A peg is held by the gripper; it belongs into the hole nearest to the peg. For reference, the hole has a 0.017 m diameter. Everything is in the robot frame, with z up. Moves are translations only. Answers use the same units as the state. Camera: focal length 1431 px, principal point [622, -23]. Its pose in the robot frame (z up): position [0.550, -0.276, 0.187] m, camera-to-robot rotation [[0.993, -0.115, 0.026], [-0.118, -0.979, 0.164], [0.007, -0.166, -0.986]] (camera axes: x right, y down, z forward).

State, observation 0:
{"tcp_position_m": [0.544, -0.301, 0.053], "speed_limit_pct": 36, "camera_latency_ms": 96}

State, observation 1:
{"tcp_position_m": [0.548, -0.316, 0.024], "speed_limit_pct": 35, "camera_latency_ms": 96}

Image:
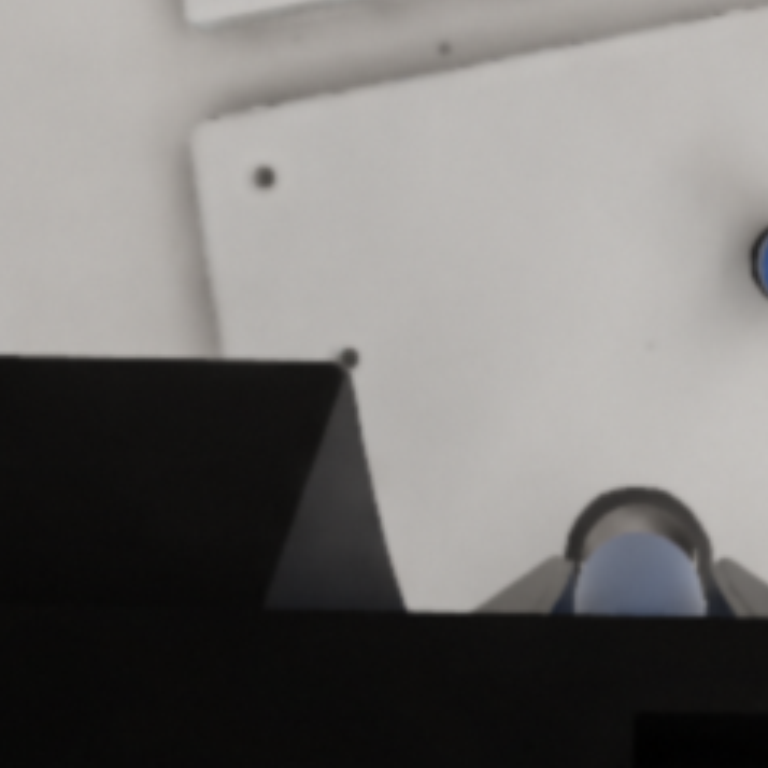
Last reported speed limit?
35%
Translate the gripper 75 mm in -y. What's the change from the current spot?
[0.000, -0.075, 0.000]
